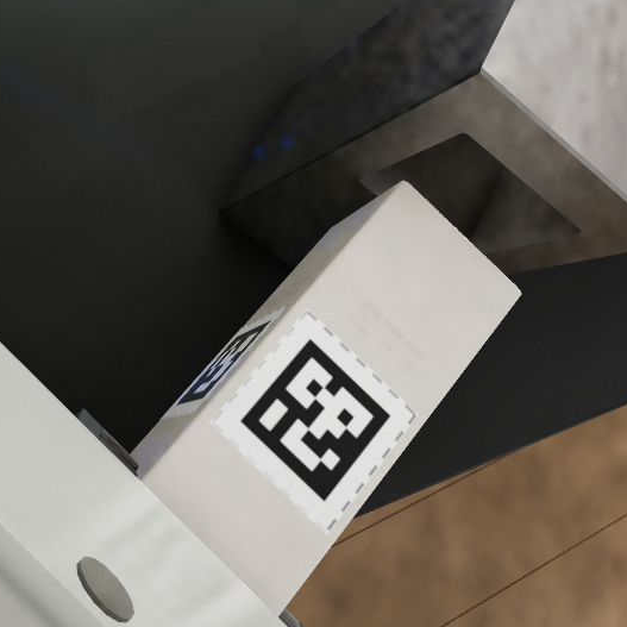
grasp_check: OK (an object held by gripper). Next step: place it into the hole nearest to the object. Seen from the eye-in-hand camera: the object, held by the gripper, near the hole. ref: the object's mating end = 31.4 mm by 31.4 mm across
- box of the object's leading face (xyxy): [330, 176, 525, 321]
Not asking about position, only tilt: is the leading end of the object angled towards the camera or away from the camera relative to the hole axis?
away
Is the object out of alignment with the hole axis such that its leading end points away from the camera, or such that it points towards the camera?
away
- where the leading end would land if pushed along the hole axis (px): (443, 203)
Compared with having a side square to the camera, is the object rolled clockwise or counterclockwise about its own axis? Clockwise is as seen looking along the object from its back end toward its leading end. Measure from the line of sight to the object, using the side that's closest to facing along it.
clockwise
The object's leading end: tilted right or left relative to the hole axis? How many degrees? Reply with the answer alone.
right, 11°
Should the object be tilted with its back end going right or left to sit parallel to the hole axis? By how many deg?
right, 11°
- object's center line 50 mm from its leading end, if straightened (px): (315, 466)
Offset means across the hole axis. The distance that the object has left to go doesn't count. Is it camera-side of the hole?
No.
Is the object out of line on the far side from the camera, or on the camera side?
On the far side from the camera, 2.0 mm.
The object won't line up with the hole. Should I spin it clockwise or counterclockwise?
Spin it 9° clockwise.
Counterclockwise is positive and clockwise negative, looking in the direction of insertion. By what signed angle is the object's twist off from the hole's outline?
+9°
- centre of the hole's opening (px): (461, 204)
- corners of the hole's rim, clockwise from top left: (357, 180), (464, 131), (583, 232), (458, 260)
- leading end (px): (418, 256)
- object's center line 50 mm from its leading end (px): (272, 432)
